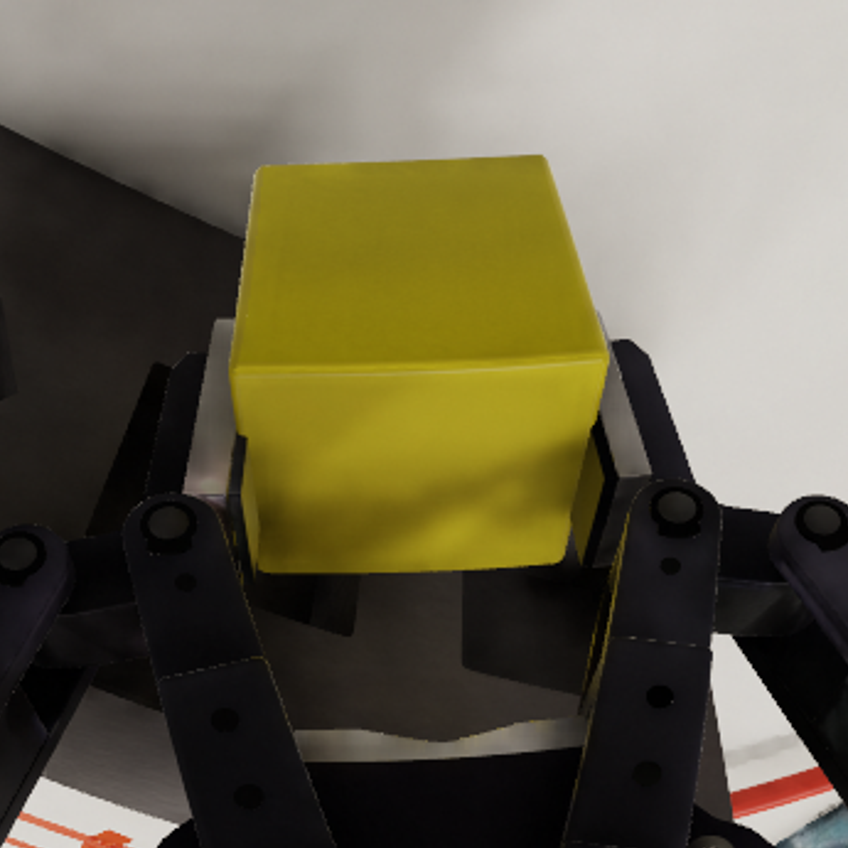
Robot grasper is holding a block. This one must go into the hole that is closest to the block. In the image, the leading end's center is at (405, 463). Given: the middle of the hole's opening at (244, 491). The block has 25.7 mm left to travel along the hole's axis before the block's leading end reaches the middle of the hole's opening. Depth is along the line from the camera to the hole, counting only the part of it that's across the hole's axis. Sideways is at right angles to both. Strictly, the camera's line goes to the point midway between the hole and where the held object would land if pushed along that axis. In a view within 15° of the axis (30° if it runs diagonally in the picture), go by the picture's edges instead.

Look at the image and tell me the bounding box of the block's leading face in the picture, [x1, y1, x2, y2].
[256, 361, 563, 577]

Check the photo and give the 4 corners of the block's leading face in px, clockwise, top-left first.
(274, 369), (524, 361), (563, 567), (256, 577)

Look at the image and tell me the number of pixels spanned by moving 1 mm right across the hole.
5.2

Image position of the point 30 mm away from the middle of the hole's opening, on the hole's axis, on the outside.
(306, 395)

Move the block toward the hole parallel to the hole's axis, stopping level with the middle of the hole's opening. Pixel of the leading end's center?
(345, 539)

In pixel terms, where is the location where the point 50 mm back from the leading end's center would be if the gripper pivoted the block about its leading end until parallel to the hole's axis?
(551, 260)

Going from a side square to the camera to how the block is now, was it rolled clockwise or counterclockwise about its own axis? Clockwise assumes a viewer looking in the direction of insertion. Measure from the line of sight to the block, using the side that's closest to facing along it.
Counterclockwise

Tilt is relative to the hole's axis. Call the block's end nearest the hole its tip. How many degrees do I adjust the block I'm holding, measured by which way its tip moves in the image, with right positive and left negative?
-22.2°

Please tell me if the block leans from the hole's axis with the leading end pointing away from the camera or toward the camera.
Away

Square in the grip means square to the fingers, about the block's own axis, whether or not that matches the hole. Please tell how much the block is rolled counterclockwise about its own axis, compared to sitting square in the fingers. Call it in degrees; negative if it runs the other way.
-0.3

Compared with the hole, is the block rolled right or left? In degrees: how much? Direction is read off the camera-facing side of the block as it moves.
Right, 6.2°

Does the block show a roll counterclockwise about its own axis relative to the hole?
Yes
